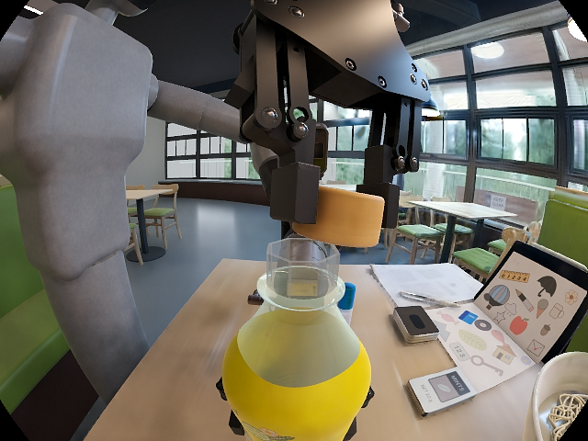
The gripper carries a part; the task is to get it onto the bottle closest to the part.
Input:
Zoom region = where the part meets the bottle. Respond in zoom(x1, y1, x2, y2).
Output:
zoom(210, 140, 430, 360)
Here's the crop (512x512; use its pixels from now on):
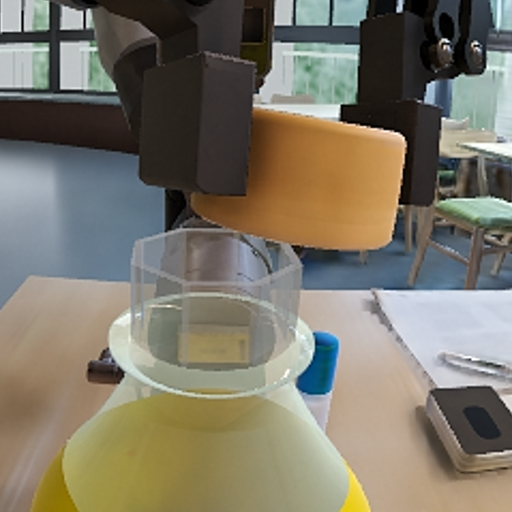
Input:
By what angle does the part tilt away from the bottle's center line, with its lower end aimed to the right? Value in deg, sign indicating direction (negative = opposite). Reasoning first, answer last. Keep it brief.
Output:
Lower end at [290, 221]
10 mm back along its center line: [301, 158]
If it were straight, that would be at [295, 158]
The difference has a component of 7.1 px to the right
At about 6.57 px/mm, that's 7.1 / 6.57 = 1.1 mm
Its tail end leans asin(1.1 / 10) = 6° that way, so its lower end points to the left
Answer: -6
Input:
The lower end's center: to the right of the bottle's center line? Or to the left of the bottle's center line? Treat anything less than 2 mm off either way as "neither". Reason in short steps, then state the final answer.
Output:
Lower end at [290, 221], bottle at [214, 253]
Gap along the axis ≈ 3.8 mm
Pushed straight on, it lands at [288, 245]
Its miss has a component of 73.3 px to the right
Scale that way ≈ 6.59 px/mm
Offset = 73.3 / 6.59 = 11.1 mm
Answer: Right
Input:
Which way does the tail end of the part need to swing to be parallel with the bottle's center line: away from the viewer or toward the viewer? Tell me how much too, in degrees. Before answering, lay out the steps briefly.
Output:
If it were straight, the part would be seen about 74° from end-on
It's seen about 79° from end-on
Its tail end leans 79 - 74 = 5° away from the viewer, so its lower end points toward the viewer
Answer: 5° toward
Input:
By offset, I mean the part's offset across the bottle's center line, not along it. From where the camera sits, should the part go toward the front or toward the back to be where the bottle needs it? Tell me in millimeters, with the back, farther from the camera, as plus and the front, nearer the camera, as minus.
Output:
-5.7 mm
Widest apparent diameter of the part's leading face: 204 px
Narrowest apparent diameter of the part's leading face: 39 px
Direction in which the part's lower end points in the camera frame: [-0.15, 0.98, 0.15]
